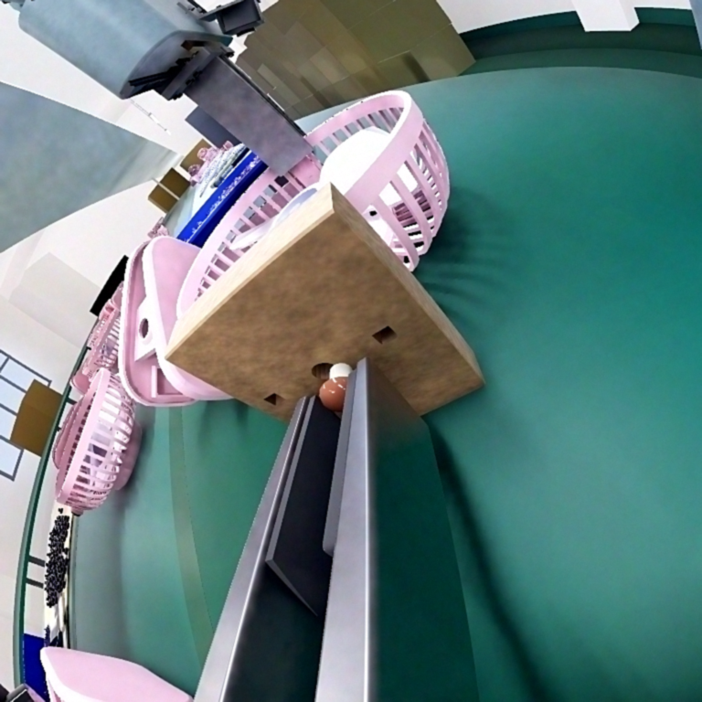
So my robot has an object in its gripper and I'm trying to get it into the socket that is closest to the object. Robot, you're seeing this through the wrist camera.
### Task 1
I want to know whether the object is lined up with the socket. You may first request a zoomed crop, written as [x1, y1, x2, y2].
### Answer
[280, 350, 400, 470]
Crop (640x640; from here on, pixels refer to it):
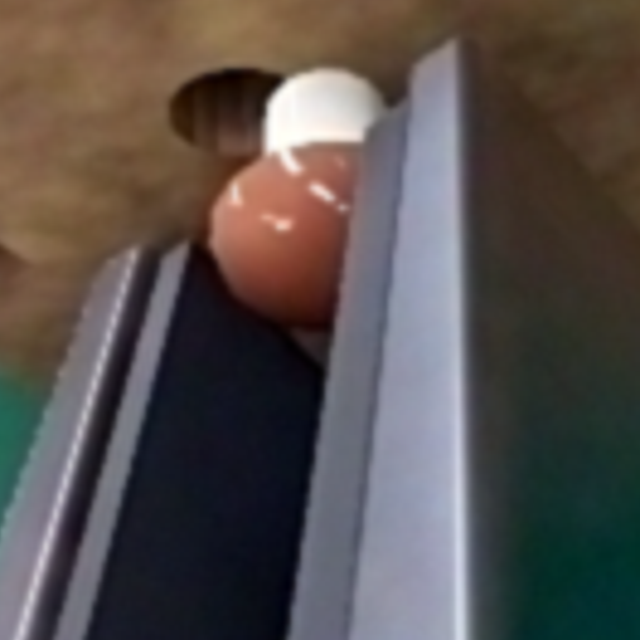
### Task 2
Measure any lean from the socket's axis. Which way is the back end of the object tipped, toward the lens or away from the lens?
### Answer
Toward the lens
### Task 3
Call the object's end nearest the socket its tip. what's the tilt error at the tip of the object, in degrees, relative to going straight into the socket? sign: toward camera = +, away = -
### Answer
-12°
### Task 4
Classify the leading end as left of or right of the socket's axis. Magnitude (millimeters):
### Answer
4.9 mm right
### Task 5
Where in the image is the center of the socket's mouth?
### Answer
[237, 112]
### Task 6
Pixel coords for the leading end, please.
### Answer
[326, 117]
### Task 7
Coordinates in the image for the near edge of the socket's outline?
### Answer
[232, 67]
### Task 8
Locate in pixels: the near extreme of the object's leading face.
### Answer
[324, 69]
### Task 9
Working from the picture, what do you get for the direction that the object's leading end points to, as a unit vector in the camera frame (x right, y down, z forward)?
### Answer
[-0.05, -0.60, 0.80]
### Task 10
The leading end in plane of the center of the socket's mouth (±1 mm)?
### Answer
Yes
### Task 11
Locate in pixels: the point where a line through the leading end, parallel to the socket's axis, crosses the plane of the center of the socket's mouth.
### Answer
[325, 105]
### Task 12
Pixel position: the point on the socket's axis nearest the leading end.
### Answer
[237, 125]
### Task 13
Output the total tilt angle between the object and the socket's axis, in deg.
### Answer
12
